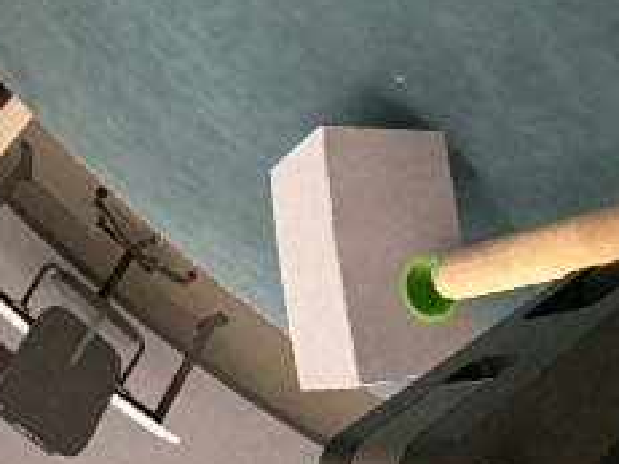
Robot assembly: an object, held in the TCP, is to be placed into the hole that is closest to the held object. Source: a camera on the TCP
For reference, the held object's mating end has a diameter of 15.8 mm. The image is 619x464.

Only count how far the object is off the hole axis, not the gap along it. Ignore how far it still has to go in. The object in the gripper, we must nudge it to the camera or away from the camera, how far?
To the camera, 5.8 mm.
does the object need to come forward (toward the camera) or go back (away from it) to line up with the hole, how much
forward, 5.8 mm
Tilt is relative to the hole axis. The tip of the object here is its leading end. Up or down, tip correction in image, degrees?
Down 3°
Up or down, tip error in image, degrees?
Up 3°
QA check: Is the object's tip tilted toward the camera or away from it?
The tip is tilted 4° toward the camera.
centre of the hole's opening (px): [430, 288]
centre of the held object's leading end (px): [446, 276]
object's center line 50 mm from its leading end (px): [552, 254]
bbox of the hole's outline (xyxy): [406, 259, 454, 316]
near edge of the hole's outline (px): [407, 295]
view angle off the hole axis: 31°
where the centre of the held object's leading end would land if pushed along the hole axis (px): [443, 278]
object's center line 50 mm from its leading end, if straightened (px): [541, 247]
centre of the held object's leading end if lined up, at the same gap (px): [434, 286]
